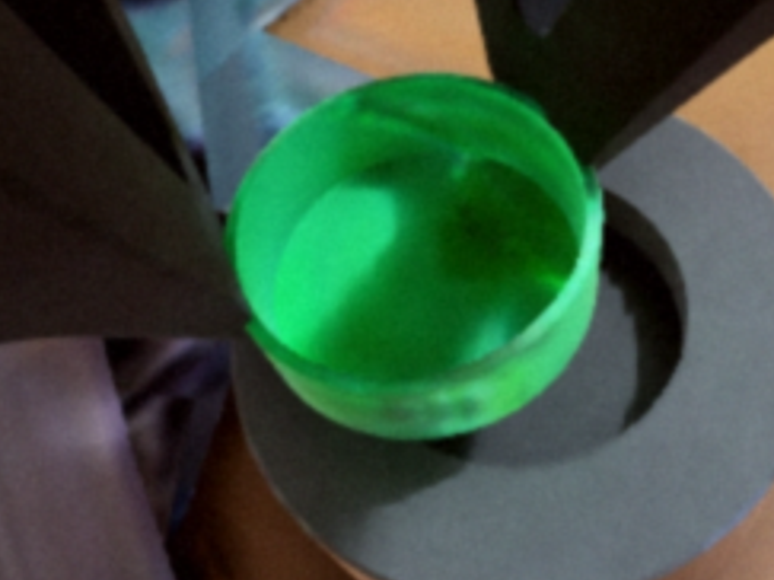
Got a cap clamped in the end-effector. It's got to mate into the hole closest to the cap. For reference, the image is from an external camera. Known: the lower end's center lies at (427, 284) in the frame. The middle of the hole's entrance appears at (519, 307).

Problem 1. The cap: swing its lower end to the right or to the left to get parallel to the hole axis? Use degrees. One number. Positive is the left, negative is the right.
-1

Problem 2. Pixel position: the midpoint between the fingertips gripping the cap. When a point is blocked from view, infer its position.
(381, 194)

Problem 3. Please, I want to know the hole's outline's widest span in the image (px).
334

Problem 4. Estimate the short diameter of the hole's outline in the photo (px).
292

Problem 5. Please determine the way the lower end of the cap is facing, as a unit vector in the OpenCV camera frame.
[-0.02, 0.41, 0.91]

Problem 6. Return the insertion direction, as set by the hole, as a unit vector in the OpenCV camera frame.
[0.00, 0.41, 0.91]

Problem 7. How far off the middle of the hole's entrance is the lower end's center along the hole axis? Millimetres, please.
6.8 mm

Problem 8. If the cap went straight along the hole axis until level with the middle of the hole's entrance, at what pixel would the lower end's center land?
(438, 321)
